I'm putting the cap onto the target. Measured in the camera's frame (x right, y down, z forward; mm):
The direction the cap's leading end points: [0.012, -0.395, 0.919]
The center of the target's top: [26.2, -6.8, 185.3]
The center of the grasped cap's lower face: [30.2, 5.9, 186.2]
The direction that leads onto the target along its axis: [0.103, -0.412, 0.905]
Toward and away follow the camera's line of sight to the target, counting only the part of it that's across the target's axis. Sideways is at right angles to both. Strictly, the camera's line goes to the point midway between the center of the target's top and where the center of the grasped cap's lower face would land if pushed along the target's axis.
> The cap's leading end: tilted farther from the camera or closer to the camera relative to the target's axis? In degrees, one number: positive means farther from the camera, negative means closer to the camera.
0

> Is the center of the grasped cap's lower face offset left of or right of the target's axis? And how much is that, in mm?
2.8 mm right

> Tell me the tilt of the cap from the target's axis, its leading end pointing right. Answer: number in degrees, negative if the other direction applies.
-5

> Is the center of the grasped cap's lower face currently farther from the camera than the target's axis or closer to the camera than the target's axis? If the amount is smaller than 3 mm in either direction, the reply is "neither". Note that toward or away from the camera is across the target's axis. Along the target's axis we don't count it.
farther
